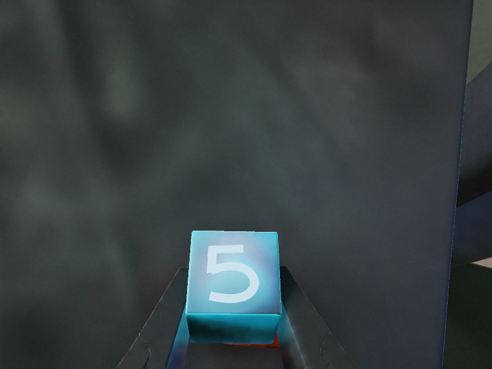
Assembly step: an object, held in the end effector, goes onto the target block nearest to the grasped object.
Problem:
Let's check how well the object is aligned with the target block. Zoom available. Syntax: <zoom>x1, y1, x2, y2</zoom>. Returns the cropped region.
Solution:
<zoom>140, 179, 330, 369</zoom>
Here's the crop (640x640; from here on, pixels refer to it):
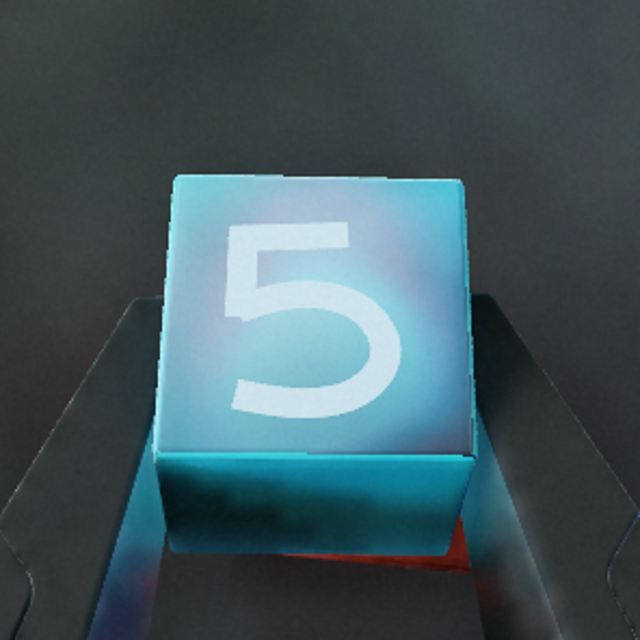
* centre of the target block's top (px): (359, 429)
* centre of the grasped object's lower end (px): (311, 422)
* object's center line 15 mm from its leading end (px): (314, 368)
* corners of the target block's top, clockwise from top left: (248, 287), (493, 315), (476, 576), (216, 549)
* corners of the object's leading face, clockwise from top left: (186, 298), (438, 303), (448, 558), (169, 554)
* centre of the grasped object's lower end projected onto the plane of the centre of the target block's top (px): (306, 427)
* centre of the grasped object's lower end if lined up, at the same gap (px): (367, 424)

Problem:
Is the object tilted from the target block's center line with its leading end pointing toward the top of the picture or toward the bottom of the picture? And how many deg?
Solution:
17° down

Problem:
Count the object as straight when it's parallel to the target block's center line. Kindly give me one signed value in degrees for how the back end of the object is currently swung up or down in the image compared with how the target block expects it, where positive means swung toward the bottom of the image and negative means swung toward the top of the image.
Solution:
-17°

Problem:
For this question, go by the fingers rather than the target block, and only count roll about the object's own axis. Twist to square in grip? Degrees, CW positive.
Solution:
-2°

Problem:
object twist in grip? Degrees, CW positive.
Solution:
+2°

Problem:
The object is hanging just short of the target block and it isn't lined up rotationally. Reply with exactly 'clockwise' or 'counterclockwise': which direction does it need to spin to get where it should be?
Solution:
clockwise

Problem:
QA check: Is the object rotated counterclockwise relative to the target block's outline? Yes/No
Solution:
Yes
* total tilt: 18°
